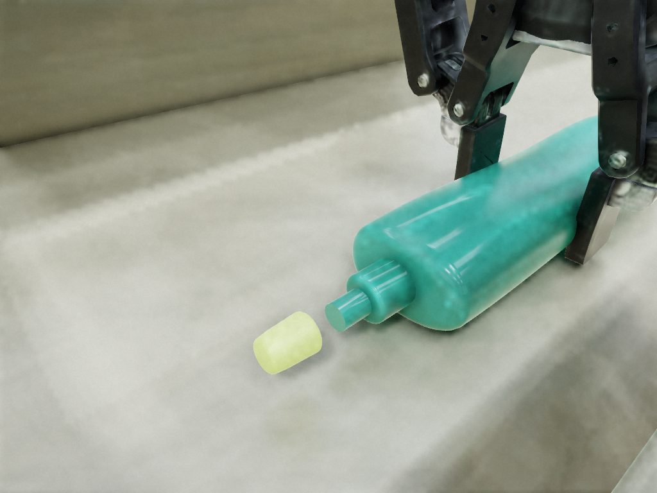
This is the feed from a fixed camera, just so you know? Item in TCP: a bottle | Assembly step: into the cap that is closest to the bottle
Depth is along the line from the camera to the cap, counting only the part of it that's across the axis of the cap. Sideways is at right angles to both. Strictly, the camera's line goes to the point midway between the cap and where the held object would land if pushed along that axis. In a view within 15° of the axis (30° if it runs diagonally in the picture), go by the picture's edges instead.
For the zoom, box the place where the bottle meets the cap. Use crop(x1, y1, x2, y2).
crop(250, 240, 400, 390)
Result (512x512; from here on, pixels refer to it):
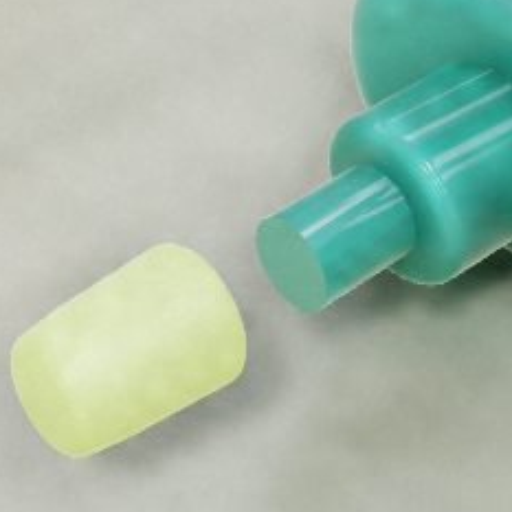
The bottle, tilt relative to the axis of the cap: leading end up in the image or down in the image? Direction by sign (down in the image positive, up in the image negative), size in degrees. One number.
1
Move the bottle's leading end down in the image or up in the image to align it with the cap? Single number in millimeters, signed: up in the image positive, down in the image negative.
0.5
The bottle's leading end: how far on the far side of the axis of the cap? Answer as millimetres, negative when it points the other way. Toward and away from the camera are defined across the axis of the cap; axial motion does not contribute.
1.6
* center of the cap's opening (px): (201, 308)
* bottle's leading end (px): (290, 264)
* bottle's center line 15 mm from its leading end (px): (419, 186)
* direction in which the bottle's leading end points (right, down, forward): [-0.75, 0.37, -0.54]
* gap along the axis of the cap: 9.8 mm
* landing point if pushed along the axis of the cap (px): (196, 319)
